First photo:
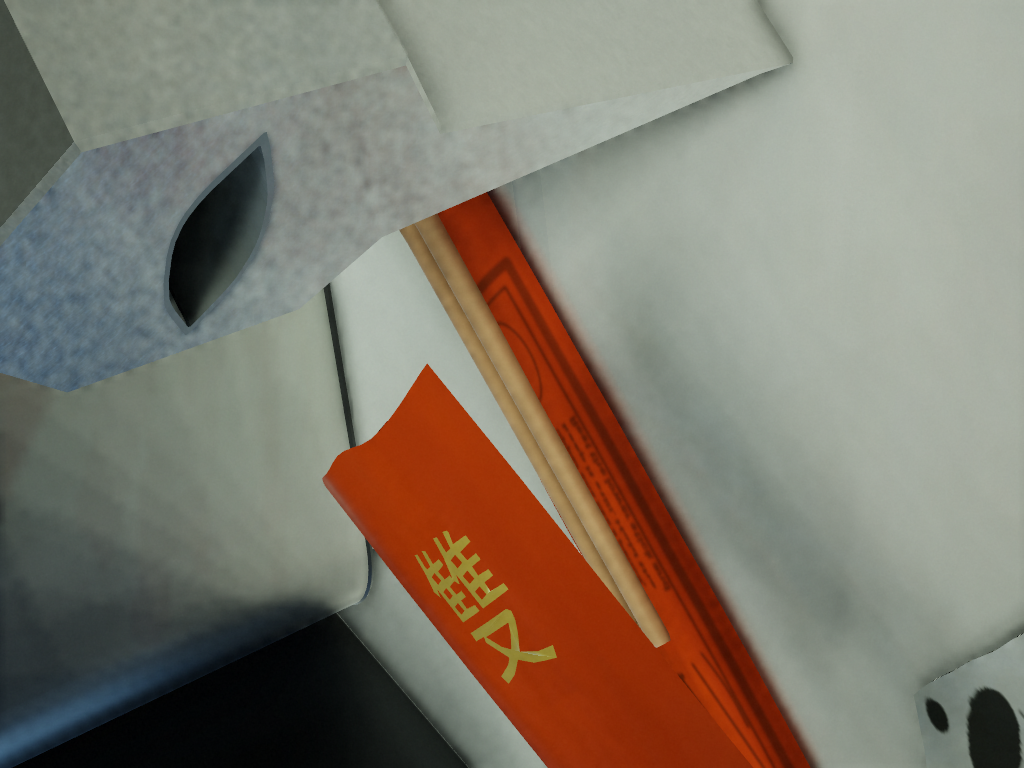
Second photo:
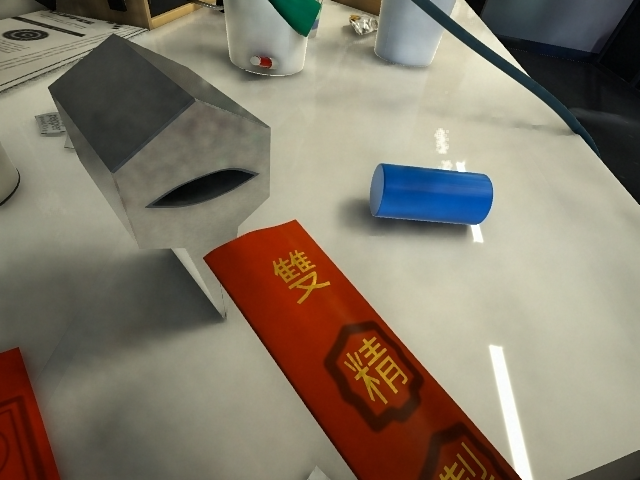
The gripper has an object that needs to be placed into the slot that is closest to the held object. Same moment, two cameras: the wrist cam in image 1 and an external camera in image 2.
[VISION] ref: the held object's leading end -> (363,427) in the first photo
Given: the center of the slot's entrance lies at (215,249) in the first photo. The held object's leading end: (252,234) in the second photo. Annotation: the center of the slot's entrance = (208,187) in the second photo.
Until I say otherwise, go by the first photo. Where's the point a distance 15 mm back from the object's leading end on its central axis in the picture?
(485,579)
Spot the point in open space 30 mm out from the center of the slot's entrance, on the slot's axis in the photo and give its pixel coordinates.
(387,584)
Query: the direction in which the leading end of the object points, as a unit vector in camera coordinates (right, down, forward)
[-0.63, -0.77, 0.09]
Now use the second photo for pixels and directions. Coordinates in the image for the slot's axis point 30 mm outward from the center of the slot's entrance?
(274,256)
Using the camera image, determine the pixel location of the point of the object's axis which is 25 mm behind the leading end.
(313,313)
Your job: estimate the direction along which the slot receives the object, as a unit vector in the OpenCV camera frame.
[-0.66, -0.58, 0.48]
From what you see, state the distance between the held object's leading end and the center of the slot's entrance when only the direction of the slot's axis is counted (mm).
18.5
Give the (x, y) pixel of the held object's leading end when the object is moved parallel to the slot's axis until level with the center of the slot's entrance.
(214,196)
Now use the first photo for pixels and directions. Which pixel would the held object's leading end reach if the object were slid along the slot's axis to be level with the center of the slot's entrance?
(259,227)
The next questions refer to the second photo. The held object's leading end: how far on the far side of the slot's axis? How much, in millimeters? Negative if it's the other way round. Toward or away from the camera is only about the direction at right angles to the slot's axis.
+3.8
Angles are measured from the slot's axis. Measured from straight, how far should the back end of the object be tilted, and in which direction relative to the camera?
10°, toward the camera
